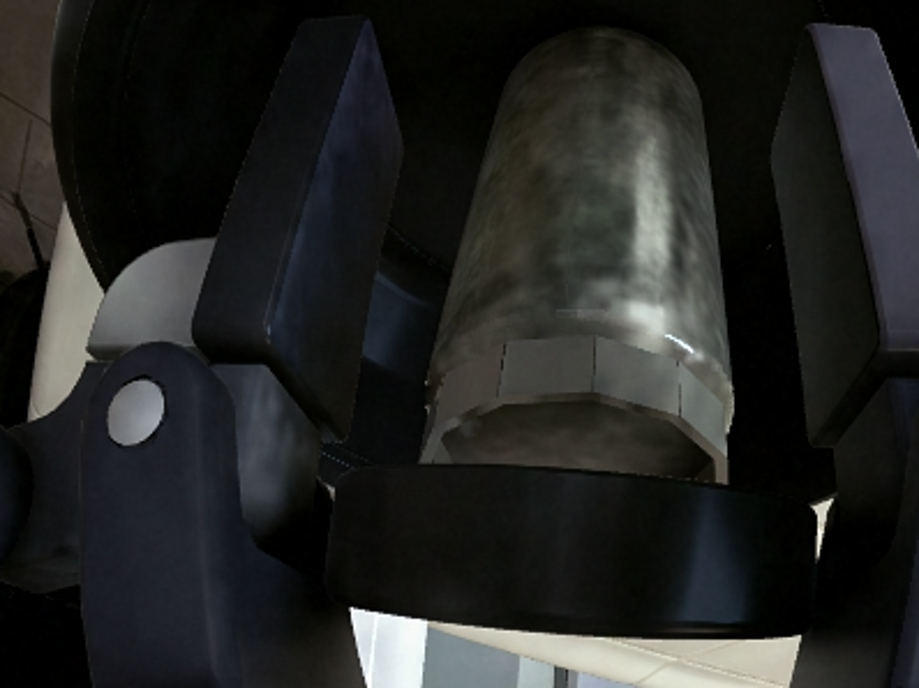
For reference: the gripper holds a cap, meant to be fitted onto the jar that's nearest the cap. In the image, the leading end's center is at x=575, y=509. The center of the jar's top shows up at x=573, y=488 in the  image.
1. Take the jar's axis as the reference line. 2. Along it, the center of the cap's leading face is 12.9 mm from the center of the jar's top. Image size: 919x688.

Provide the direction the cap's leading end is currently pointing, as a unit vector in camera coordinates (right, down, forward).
[0.06, -0.93, 0.35]
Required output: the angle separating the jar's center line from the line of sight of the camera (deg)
59
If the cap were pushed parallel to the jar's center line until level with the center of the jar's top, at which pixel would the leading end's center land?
x=582, y=401
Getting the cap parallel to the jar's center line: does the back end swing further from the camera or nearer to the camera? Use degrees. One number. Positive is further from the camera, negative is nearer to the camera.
-22
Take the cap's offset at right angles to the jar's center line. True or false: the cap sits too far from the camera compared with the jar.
False
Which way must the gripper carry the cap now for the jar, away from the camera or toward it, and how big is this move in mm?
Away from the camera, 17.8 mm.
